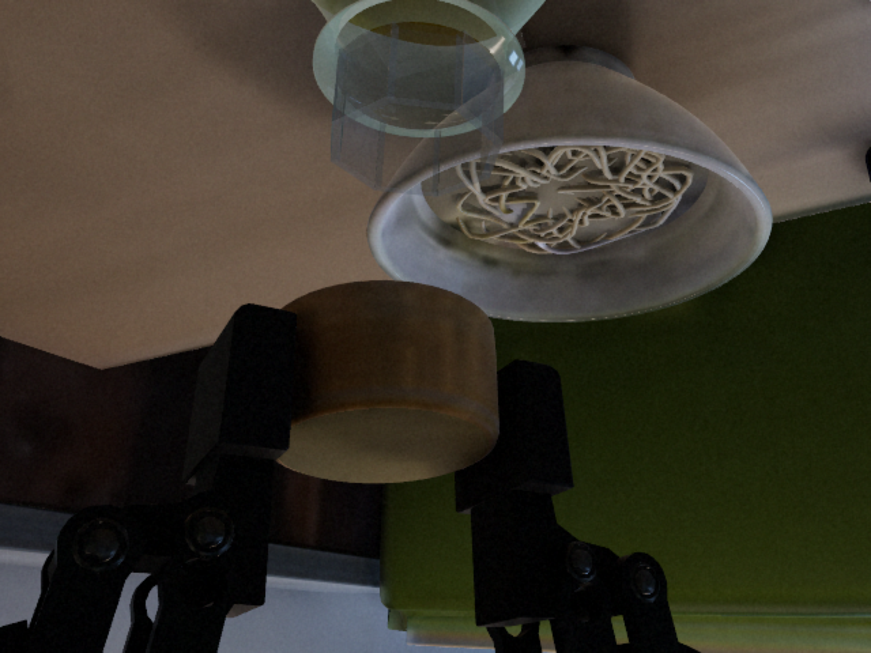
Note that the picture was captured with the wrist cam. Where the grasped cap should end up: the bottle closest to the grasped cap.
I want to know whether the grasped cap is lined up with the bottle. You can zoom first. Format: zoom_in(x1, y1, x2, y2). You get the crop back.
zoom_in(130, 80, 630, 580)
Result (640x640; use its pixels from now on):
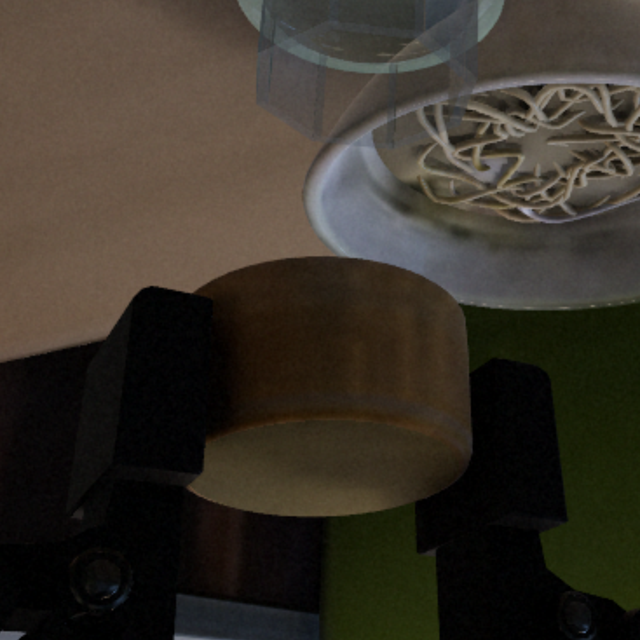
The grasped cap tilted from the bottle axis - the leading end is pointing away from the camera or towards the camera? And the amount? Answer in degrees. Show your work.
Leading end at (320, 331)
10 mm back along its center line: (321, 416)
If it were straight, that would be at (313, 420)
The difference has a component of 3.5 px towards the camera
At about 2.55 px/mm, that's 3.5 / 2.55 = 1.4 mm
Its rear end leans asin(1.4 / 10) = 8° that way, so its leading end points away from the camera
Answer: away, 8°
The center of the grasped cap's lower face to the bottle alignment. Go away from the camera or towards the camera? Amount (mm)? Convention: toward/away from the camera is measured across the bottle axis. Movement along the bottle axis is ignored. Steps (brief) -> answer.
Leading end at (320, 331), bottle at (363, 91)
Gap along the axis ≈ 27.4 mm
Pushed straight on, it lands at (335, 113)
Its miss has a component of 24.2 px away from the camera
Scale that way ≈ 4.78 px/mm
Offset = 24.2 / 4.78 = 5.1 mm
Answer: towards, 5.1 mm
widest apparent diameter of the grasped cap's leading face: 293 px
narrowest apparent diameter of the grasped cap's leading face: 138 px
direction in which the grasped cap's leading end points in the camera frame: [-0.05, -0.88, 0.48]
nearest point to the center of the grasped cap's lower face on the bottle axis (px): (349, 316)
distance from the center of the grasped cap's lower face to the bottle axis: 5.9 mm
